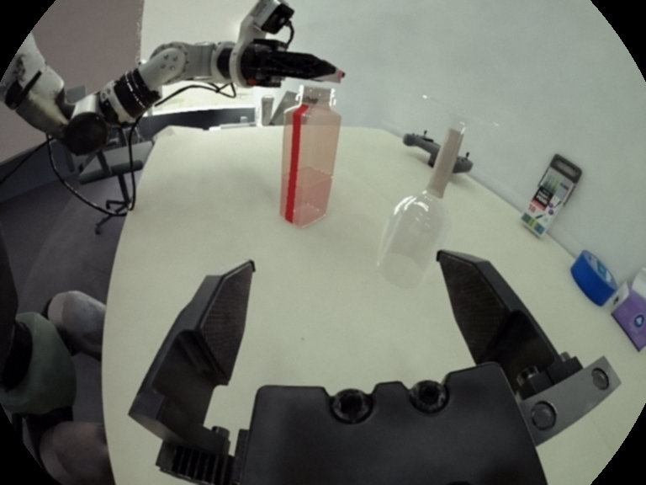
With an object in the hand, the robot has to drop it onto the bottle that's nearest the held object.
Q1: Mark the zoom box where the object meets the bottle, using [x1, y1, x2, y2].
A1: [280, 20, 380, 120]
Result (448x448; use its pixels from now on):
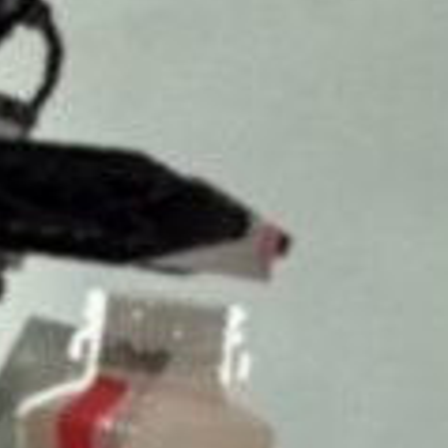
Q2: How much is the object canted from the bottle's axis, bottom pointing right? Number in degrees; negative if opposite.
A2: -1
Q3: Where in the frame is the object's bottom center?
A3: x=188, y=270
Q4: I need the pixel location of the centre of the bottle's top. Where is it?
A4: x=168, y=299
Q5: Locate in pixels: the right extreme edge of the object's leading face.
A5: x=271, y=283
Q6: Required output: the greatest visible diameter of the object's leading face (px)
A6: 166
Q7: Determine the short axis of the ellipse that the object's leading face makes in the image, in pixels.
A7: 3
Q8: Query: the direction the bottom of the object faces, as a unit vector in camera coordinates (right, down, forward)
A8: [-0.16, 0.78, 0.60]
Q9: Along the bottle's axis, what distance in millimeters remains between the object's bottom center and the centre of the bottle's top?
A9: 7.7 mm
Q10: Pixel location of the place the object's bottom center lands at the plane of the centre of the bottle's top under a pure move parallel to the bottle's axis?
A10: x=184, y=299
